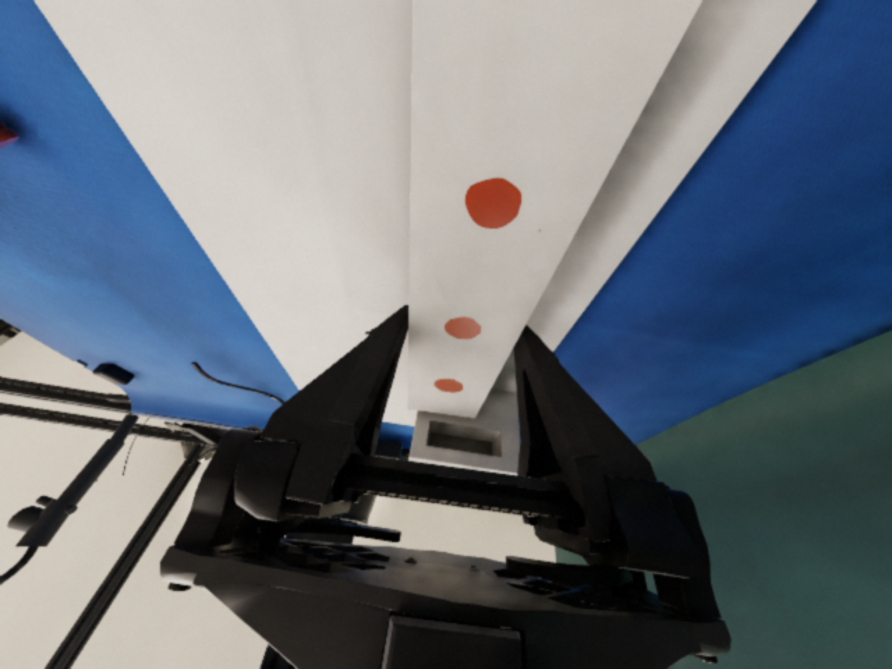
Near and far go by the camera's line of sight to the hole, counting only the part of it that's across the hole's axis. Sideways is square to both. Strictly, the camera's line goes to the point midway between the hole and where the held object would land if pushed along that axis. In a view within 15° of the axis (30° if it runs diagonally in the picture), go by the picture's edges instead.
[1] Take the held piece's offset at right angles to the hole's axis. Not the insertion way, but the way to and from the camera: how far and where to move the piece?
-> 16.7 mm closer to the camera
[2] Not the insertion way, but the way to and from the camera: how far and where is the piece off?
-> 16.7 mm too far from the camera
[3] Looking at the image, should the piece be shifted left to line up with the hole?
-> No
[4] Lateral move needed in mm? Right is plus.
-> 26.7 mm
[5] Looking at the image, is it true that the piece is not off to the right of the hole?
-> Yes
